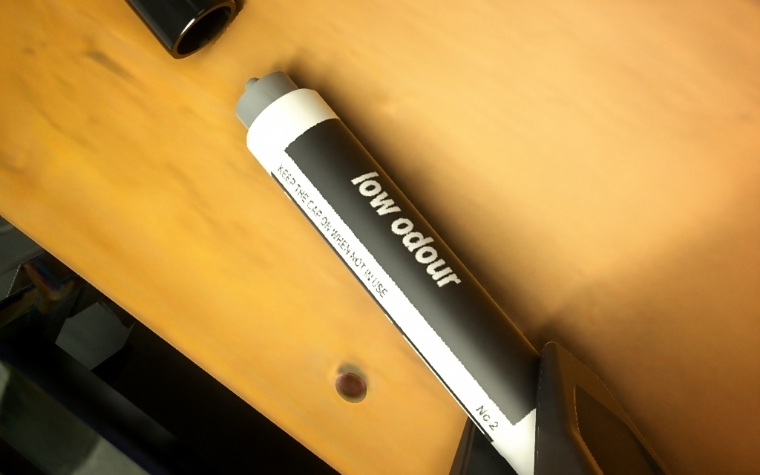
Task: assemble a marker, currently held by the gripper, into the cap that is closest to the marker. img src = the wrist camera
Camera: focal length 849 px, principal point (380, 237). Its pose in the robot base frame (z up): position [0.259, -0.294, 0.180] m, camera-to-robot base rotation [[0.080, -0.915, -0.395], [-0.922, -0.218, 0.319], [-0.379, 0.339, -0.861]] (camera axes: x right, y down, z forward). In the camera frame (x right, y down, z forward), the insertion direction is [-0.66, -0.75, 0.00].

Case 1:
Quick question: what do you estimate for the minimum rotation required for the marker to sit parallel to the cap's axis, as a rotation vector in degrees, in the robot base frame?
[9, -7, -5]
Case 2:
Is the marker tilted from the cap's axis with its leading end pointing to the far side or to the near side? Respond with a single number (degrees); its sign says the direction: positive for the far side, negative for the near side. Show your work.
If it were straight, the marker would be seen about 77° from end-on
It's seen about 64° from end-on
Its tail end leans 77 - 64 = 13° to the near side, so its leading end points to the far side
Final answer: +13
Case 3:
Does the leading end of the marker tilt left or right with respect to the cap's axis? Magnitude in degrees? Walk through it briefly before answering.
Leading end at (249, 80)
50 mm back along its center line: (402, 263)
If it were straight, that would be at (409, 261)
The difference has a component of 6.6 px left
At about 4.98 px/mm, that's 6.6 / 4.98 = 1.3 mm
Its tail end leans asin(1.3 / 50) = 1° that way, so its leading end points right
Final answer: Right, 1 deg
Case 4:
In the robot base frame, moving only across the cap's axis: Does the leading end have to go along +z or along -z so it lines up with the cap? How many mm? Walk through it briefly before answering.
Move right ≈ -0.2 mm, along [0.67, -0.55, -0.50]
Move to the far side ≈ -1.7 mm, along [-0.39, 0.32, -0.86]
z: -0.2 × -0.5 + -1.7 × -0.86 = 1.6 mm
Final answer: +z, 1.6 mm
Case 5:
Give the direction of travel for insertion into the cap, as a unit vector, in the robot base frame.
[0.63, 0.77, 0.00]
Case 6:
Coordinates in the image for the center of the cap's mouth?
(204, 30)
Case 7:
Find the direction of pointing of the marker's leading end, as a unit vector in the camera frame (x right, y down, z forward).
[-0.63, -0.75, 0.21]
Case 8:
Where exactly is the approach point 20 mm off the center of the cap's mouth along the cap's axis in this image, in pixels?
(269, 103)
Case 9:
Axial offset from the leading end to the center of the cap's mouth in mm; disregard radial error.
13.3 mm
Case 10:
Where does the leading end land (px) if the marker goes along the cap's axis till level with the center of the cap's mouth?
(206, 31)
